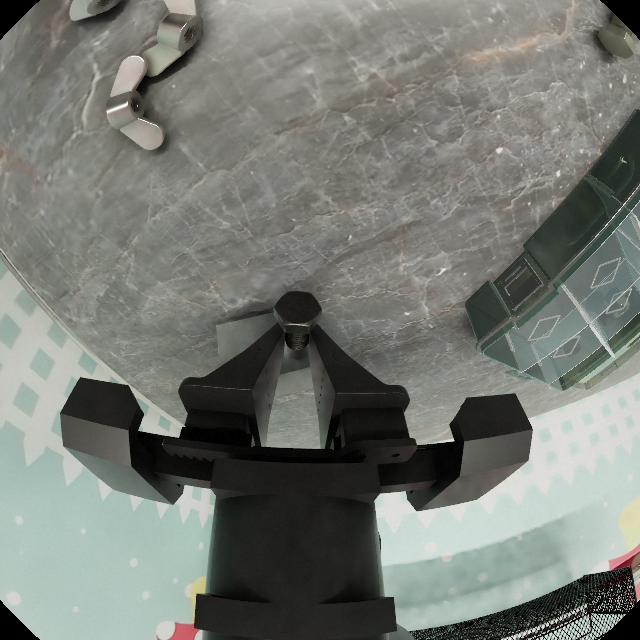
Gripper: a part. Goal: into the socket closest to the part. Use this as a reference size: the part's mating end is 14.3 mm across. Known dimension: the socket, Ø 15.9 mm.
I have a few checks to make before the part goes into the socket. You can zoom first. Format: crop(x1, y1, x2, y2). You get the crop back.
crop(240, 280, 380, 420)
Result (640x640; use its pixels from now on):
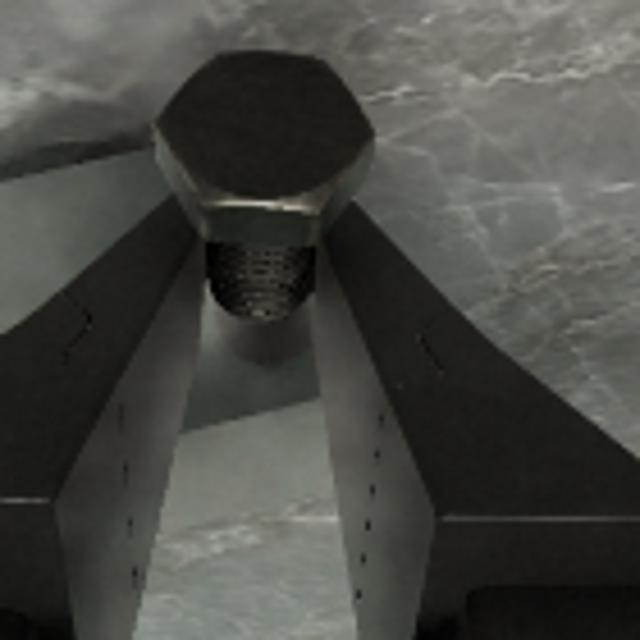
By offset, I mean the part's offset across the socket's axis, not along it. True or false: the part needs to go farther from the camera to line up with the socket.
True
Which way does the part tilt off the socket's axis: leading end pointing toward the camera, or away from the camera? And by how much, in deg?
Away, 8°
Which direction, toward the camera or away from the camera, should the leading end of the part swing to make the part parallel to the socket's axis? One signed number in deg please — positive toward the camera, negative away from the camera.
8
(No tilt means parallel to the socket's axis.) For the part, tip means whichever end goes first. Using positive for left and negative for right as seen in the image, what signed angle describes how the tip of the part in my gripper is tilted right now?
4°
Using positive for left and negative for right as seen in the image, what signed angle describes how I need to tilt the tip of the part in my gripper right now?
-4°
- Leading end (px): (260, 282)
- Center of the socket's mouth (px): (269, 320)
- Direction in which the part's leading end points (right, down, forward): [-0.08, 0.58, 0.81]
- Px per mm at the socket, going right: 6.9
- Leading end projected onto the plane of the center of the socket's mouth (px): (269, 364)
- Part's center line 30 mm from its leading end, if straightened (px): (243, 118)
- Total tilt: 9°
